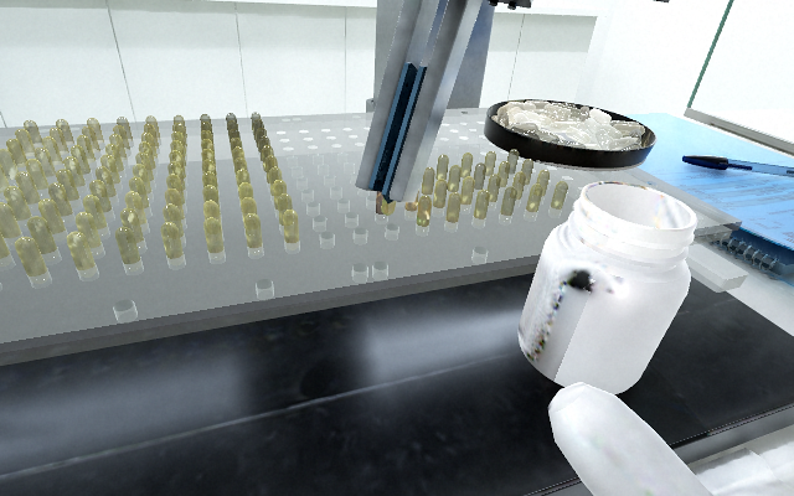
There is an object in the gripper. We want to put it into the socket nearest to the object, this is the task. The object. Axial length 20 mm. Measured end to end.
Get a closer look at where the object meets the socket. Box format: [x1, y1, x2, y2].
[310, 150, 440, 280]
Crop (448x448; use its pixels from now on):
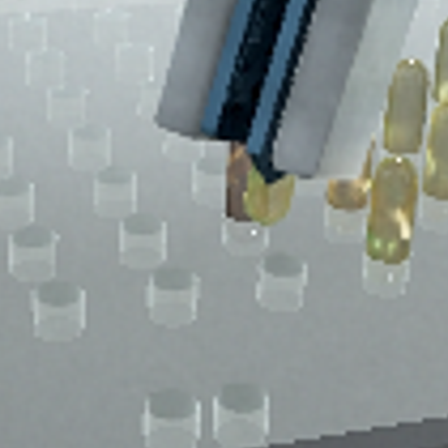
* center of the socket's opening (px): (282, 265)
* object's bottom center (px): (263, 223)
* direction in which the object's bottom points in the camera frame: [-0.19, 0.88, 0.44]
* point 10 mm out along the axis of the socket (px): (287, 199)
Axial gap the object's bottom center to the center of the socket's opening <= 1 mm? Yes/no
no
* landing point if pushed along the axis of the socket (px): (260, 265)
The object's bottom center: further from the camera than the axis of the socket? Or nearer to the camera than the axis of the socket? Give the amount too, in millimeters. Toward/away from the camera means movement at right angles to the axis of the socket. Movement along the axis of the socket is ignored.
0 mm
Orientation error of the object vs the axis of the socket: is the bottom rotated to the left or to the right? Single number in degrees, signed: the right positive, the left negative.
-7.0
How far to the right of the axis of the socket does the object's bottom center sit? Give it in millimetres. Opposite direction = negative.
-3
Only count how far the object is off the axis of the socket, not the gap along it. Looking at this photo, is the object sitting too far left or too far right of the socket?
It's sitting too far left.
